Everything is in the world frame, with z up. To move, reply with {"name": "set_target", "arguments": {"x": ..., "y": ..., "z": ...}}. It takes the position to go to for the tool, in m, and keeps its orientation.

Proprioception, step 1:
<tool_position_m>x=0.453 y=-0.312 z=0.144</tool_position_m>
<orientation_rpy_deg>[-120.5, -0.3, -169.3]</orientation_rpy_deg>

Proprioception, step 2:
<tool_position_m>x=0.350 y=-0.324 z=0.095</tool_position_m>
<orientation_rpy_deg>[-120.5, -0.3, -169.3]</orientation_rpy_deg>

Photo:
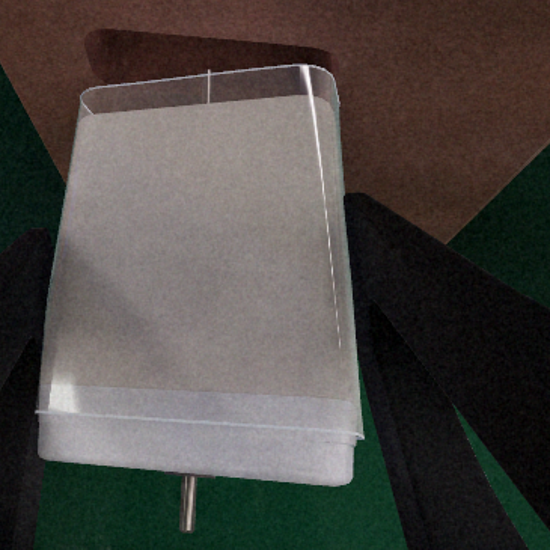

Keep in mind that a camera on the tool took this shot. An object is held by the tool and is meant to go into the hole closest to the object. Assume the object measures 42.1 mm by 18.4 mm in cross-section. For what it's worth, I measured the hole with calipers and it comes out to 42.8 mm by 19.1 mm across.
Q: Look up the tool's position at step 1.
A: x=0.453 y=-0.312 z=0.144
